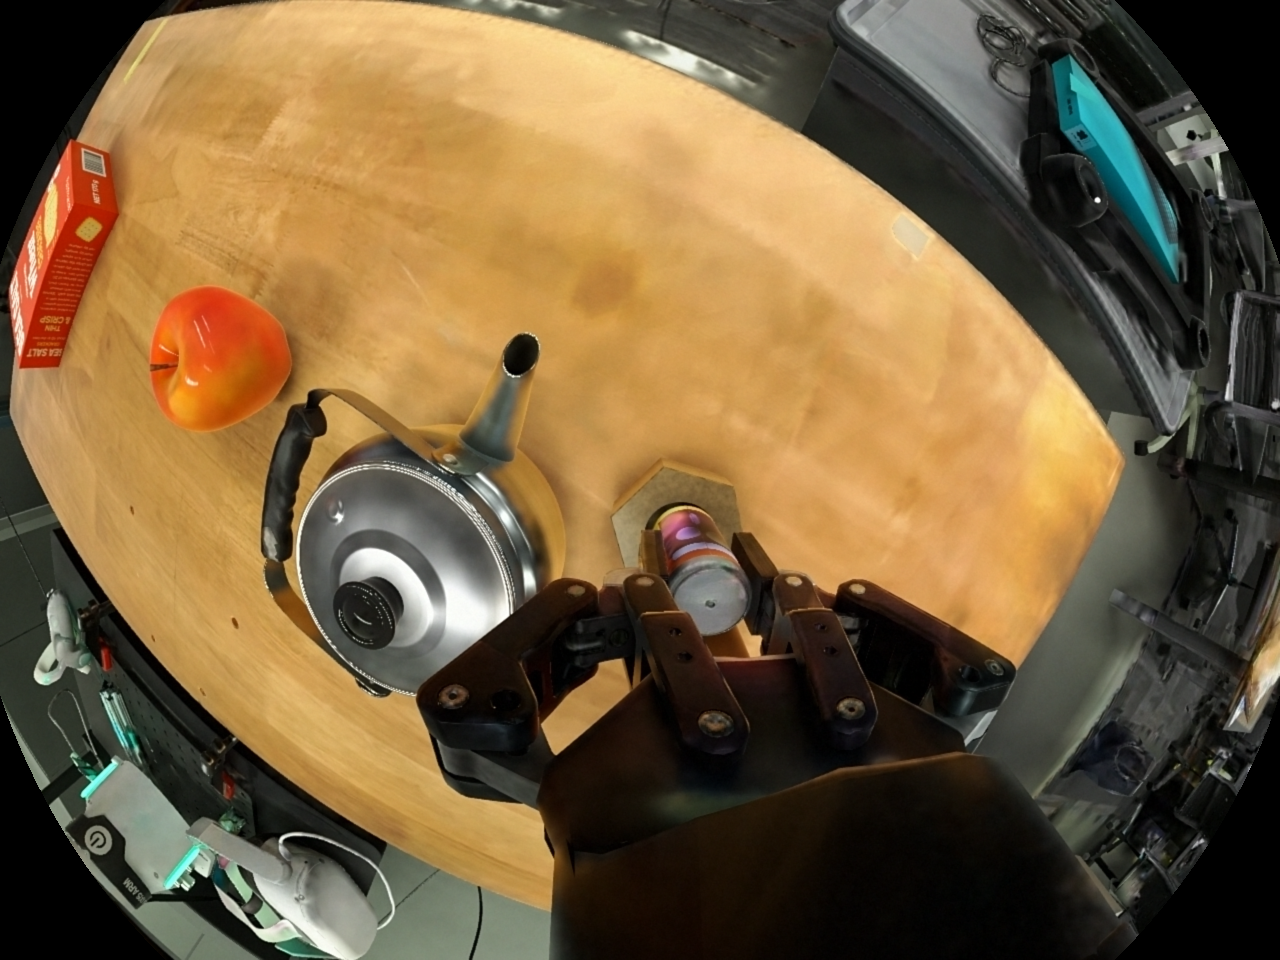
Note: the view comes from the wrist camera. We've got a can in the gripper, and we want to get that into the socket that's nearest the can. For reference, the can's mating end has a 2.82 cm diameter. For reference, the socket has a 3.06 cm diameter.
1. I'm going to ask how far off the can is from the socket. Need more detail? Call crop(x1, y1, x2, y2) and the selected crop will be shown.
crop(560, 490, 760, 690)
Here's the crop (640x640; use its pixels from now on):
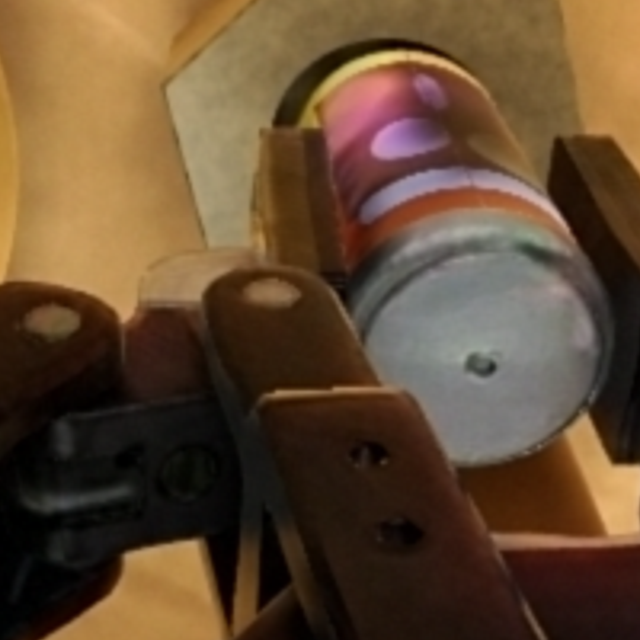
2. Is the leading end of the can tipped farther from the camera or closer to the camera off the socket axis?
Closer
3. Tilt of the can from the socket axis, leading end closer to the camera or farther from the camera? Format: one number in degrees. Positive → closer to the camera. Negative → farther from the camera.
6
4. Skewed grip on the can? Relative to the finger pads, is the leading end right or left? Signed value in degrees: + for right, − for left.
1
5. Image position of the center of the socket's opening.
(385, 148)
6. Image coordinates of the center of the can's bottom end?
(397, 144)
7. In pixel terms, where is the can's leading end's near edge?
(370, 49)
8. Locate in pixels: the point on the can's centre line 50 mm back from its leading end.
(454, 337)
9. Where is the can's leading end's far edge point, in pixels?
(422, 234)
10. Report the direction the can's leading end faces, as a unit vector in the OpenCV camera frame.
[-0.03, -0.28, 0.96]
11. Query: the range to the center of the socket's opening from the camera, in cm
19.7 cm
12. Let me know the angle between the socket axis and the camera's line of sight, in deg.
18 degrees
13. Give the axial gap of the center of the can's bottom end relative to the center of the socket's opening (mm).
1.2 mm
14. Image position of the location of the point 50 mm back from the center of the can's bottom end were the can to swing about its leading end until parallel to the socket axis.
(441, 293)
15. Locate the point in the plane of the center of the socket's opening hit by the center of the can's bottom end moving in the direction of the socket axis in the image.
(396, 142)
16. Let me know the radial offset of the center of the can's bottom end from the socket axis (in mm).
1.7 mm
